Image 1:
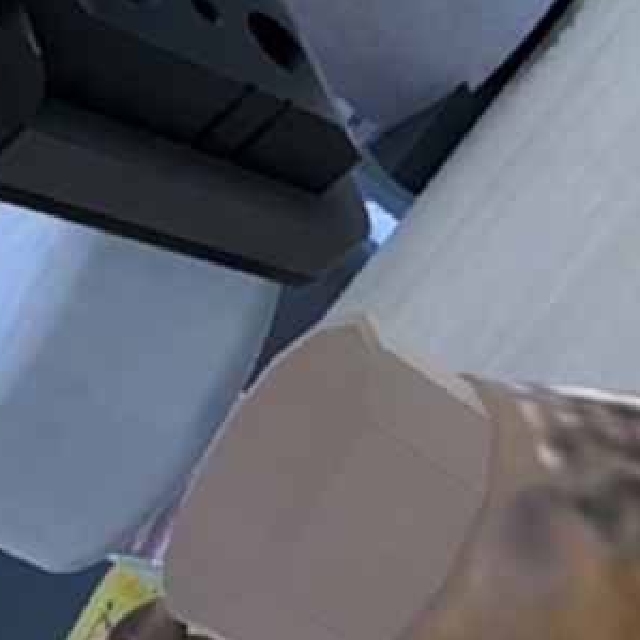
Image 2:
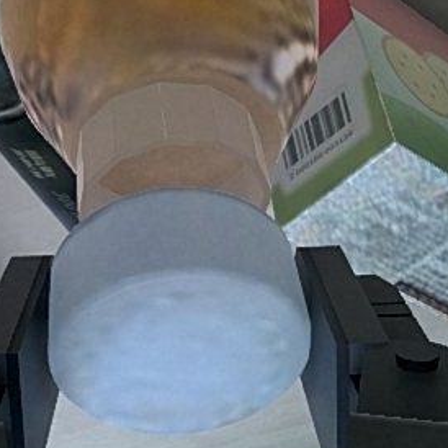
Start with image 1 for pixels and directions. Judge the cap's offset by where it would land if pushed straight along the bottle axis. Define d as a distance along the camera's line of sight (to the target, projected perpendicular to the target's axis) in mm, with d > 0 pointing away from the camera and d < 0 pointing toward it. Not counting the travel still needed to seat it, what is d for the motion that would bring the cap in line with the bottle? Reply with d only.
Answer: 1.1
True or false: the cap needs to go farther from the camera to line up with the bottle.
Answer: True
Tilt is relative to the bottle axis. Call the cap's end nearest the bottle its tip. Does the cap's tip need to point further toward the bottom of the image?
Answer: Yes
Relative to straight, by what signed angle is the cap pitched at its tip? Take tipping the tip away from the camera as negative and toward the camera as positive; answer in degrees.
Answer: -4°
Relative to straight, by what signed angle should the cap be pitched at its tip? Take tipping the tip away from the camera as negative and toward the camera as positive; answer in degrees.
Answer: +4°
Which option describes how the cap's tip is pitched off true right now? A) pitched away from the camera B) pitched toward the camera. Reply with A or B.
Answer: A
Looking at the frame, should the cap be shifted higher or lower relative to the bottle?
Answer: Lower
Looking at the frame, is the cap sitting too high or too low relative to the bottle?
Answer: Too high
